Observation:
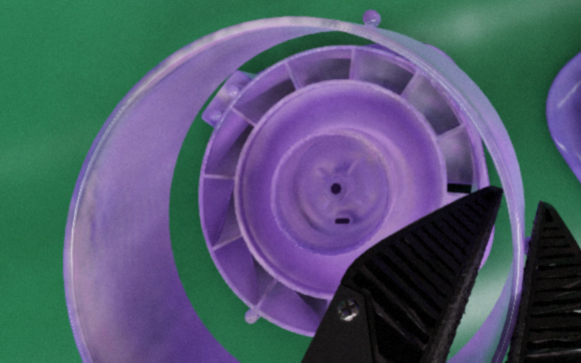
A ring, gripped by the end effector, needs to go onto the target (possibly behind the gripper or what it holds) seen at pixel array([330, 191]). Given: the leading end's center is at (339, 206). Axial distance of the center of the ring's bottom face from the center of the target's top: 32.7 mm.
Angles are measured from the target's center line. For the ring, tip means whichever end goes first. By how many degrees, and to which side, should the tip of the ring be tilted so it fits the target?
4° to the left
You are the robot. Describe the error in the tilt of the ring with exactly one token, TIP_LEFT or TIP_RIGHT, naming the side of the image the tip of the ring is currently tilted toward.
TIP_RIGHT
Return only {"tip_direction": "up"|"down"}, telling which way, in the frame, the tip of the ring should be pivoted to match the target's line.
{"tip_direction": "down"}
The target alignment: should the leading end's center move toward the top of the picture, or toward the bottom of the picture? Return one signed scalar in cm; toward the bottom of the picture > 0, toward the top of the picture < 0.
-0.06
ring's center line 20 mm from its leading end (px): (321, 221)
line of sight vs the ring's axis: 19°
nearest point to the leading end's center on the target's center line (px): (310, 205)
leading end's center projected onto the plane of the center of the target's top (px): (355, 193)
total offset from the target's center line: 1.01 cm
